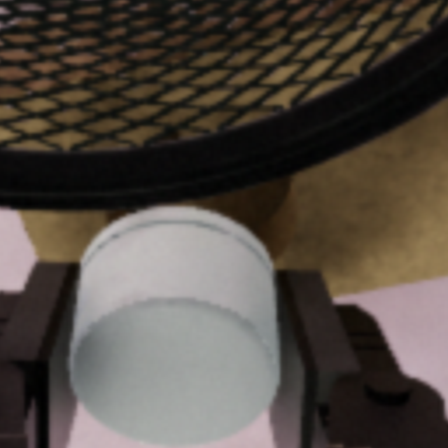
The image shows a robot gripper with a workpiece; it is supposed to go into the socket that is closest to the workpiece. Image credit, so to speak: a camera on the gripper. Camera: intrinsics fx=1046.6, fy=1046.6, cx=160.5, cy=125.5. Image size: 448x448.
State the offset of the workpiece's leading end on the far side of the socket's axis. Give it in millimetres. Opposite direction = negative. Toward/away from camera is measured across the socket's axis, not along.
5.7

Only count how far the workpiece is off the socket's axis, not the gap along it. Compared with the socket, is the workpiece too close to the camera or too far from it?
Too far

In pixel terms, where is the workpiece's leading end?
(176, 283)

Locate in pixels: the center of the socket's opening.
(201, 212)

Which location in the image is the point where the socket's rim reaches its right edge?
(299, 214)

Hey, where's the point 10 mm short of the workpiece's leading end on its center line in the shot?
(175, 330)

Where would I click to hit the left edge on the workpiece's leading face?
(78, 281)

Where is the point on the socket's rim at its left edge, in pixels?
(105, 210)

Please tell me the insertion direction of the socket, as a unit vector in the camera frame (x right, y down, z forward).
[0.03, -0.51, 0.86]

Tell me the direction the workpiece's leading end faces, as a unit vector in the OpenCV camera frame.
[0.03, -0.55, 0.84]

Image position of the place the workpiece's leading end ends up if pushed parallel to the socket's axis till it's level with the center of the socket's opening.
(178, 241)
